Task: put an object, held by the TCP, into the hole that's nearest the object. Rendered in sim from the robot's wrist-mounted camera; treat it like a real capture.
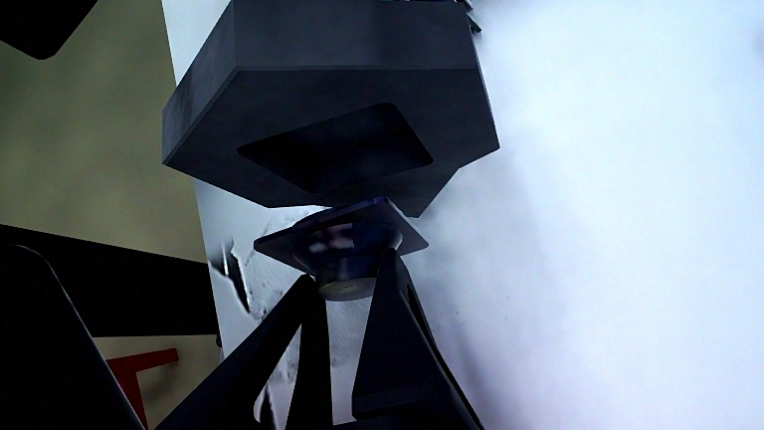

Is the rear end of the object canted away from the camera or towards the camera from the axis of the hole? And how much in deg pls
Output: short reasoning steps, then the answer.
If it were straight, the object would be seen about 75° from end-on
It's seen about 66° from end-on
Its rear end leans 75 - 66 = 9° towards the camera, so its leading end points away from the camera
So: Towards, 9 degrees
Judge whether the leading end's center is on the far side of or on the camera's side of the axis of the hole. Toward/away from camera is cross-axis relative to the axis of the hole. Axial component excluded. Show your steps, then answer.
Leading end at (345, 230), hole at (344, 157)
Gap along the axis ≈ 19.5 mm
Pushed straight in, it lands at (340, 184)
Its miss has a component of 27.1 px away from the camera
Scale that way ≈ 1.01 px/mm
Offset = 27.1 / 1.01 = 26.8 mm
So: Far side
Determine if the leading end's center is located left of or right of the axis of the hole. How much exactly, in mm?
Left, 2.4 mm
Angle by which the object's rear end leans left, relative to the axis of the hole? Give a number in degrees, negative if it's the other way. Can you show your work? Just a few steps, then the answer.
Leading end at (345, 230)
20 mm back along its center line: (353, 278)
If it were straight, that would be at (351, 280)
The difference has a component of 2.0 px right
At about 2.64 px/mm, that's 2.0 / 2.64 = 0.8 mm
Its rear end leans asin(0.8 / 20) = 2° that way, so its leading end points left
So: -2
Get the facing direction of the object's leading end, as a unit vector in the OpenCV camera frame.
[-0.17, -0.89, 0.43]
